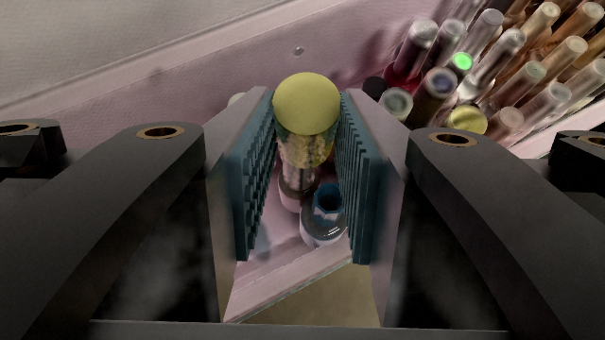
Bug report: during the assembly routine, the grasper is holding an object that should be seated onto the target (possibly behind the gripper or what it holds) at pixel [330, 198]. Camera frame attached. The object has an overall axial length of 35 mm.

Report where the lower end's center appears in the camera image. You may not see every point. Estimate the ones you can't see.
[305, 143]

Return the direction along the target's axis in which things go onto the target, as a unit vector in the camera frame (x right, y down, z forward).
[-0.01, 0.35, 0.94]

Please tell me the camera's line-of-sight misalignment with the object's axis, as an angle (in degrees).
20 degrees

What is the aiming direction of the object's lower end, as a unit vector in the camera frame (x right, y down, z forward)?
[-0.01, 0.26, 0.96]

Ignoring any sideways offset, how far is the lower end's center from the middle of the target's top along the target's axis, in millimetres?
36.0 mm

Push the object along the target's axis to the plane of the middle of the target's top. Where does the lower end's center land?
[303, 174]

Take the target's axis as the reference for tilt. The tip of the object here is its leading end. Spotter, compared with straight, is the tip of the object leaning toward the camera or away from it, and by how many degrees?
Away from the camera, 5°

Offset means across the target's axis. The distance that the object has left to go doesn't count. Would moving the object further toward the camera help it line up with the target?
Yes

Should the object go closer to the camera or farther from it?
Closer

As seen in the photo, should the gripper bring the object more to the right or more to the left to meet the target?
It should bring it more to the right.

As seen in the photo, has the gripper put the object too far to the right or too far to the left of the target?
It has put it too far to the left.
